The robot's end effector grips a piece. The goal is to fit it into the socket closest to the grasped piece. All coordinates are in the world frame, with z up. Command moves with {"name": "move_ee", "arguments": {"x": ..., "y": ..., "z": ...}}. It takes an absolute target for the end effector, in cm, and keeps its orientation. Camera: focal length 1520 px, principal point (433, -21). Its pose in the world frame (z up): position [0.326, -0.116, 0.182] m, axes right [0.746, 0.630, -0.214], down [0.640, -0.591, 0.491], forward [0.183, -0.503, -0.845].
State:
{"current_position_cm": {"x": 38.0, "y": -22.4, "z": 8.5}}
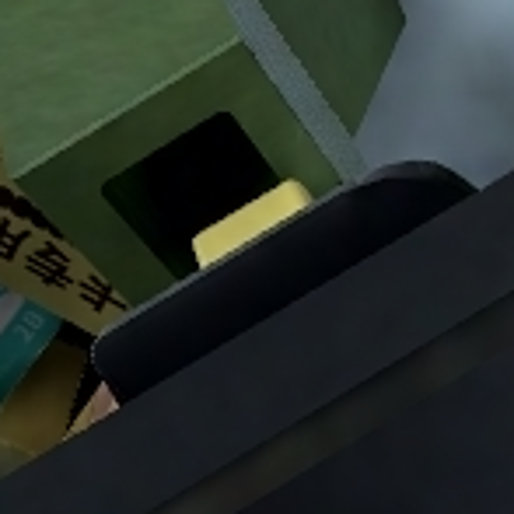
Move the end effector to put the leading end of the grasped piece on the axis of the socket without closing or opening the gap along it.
{"name": "move_ee", "arguments": {"x": 37.3, "y": -22.4, "z": 8.9}}
